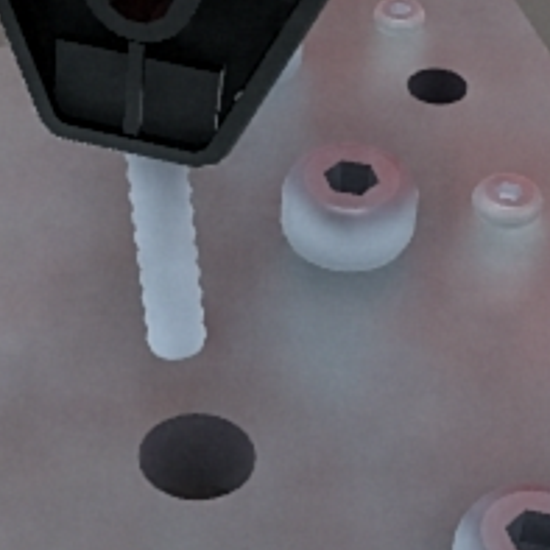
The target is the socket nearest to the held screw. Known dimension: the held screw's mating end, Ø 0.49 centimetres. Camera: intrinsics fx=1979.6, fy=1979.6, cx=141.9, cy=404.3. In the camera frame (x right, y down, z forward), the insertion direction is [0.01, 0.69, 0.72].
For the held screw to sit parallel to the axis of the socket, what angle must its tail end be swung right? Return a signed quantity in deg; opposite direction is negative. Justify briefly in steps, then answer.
Leading end at (177, 344)
10 mm back along its center line: (165, 240)
If it were straight, that would be at (178, 254)
The difference has a component of 12.8 px left
At about 12.53 px/mm, that's 12.8 / 12.53 = 1.0 mm
Its tail end leans asin(1.0 / 10) = 6° that way, so its leading end points right
Answer: 6
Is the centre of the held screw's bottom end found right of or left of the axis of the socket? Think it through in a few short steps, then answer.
Leading end at (177, 344), socket at (197, 456)
Gap along the axis ≈ 8.5 mm
Pushed straight in, it lands at (176, 415)
Its miss has a component of 20.9 px left
Scale that way ≈ 11.72 px/mm
Offset = 20.9 / 11.72 = 1.8 mm
Answer: left
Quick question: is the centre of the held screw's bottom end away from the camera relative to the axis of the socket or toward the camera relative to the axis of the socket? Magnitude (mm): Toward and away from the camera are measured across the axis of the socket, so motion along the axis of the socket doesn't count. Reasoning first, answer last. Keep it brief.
Leading end at (177, 344), socket at (197, 456)
Gap along the axis ≈ 8.5 mm
Pushed straight in, it lands at (176, 415)
Its miss has a component of 40.7 px away from the camera
Scale that way ≈ 8.56 px/mm
Offset = 40.7 / 8.56 = 4.8 mm
Answer: 4.8 mm away
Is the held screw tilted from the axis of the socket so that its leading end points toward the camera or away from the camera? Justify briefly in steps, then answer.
Leading end at (177, 344)
10 mm back along its center line: (165, 240)
If it were straight, that would be at (178, 254)
The difference has a component of 15.9 px away from the camera
At about 8.33 px/mm, that's 15.9 / 8.33 = 1.9 mm
Its tail end leans asin(1.9 / 10) = 11° that way, so its leading end points toward the camera
Answer: toward
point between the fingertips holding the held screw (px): (142, 77)
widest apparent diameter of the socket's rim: 118 px
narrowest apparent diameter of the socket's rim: 87 px
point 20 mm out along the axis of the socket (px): (200, 281)
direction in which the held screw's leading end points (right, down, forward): [0.10, 0.82, 0.57]
